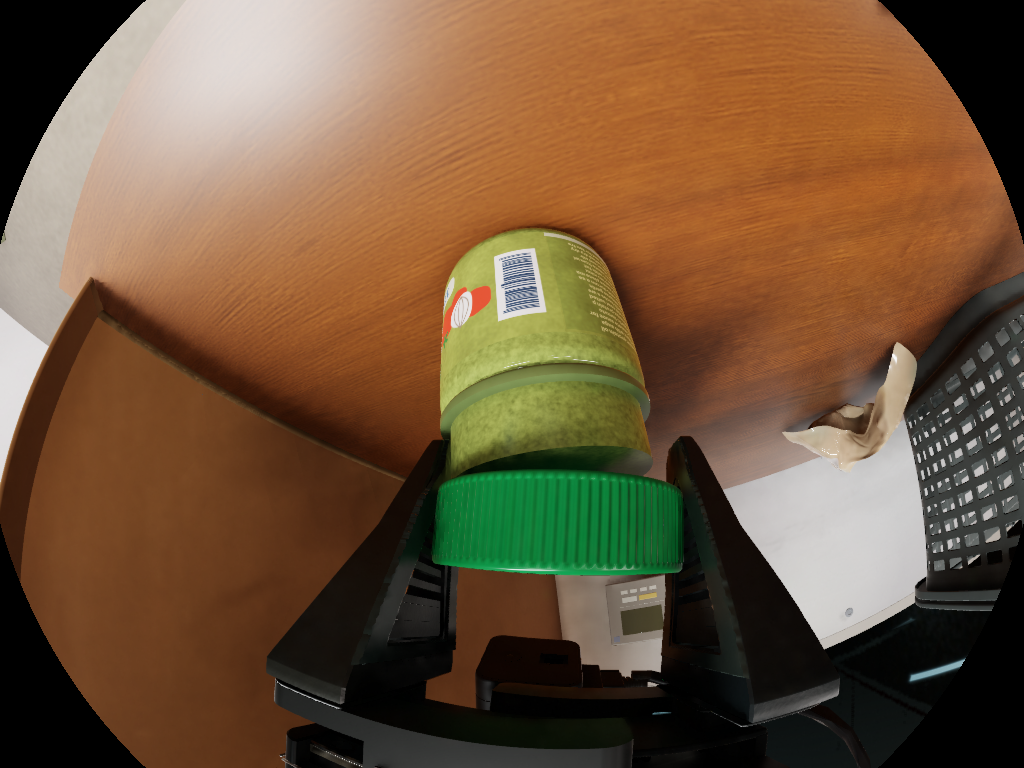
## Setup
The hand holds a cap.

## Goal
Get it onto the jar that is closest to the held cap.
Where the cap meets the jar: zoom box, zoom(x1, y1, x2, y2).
zoom(270, 308, 730, 768)
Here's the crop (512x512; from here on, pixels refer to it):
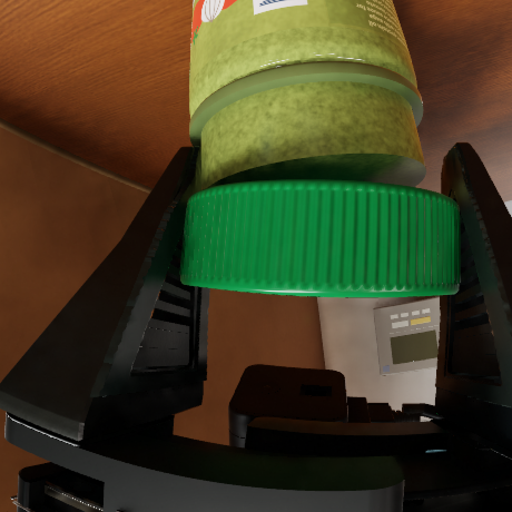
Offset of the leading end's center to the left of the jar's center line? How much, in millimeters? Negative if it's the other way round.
-1.4
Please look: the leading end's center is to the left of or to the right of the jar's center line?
Right
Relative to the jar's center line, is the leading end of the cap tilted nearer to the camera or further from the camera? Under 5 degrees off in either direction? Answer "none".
none
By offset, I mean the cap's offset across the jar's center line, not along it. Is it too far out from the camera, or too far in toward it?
Too far in toward the camera, 4.2 mm.
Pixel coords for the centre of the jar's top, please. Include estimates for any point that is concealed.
[314, 195]
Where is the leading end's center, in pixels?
[323, 217]
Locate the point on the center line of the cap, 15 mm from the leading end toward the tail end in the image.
[320, 276]
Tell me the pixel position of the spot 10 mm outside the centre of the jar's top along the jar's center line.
[319, 232]
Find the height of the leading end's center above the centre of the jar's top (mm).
7.0 mm
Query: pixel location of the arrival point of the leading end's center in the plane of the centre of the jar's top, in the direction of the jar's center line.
[319, 190]
